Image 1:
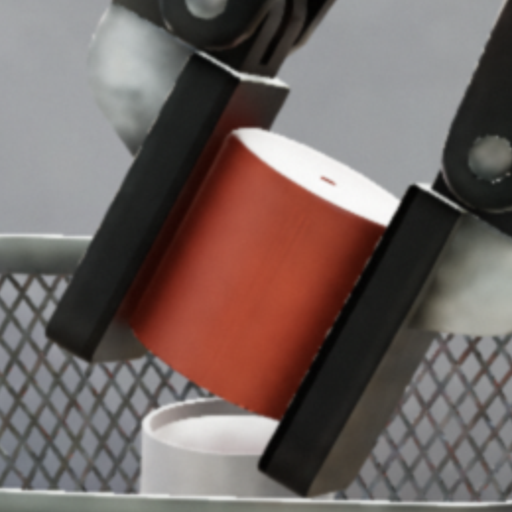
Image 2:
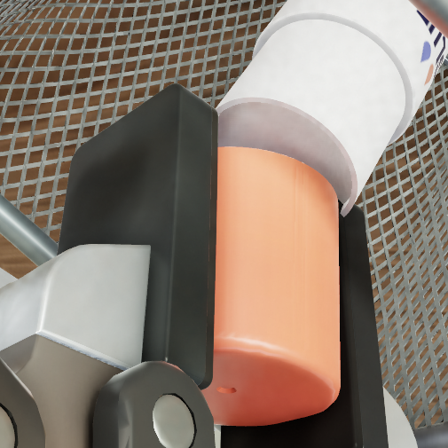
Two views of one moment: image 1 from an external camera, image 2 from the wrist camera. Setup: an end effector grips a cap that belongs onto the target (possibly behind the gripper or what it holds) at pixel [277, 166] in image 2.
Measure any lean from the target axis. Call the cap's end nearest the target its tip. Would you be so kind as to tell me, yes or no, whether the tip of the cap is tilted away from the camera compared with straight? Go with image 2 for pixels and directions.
No
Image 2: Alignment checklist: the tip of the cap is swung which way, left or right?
left
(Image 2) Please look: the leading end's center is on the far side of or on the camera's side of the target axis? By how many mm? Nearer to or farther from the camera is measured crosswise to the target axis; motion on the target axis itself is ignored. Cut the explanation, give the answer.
2.2 mm to the far side
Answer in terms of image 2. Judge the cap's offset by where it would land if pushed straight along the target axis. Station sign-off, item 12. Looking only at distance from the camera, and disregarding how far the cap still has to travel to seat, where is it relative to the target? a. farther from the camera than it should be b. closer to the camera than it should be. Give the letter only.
a
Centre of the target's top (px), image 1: [239, 425]
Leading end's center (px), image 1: [227, 369]
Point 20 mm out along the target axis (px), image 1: [242, 263]
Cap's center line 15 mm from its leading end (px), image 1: [286, 260]
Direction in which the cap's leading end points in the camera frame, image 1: [-0.46, 0.86, 0.21]
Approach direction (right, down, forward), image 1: [-0.03, 0.97, 0.26]
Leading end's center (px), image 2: [236, 204]
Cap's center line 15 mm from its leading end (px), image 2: [231, 306]
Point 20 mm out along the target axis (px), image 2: [209, 268]
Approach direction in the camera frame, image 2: [0.49, -0.63, 0.61]
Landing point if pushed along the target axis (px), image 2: [260, 168]
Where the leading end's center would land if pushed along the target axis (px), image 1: [226, 431]
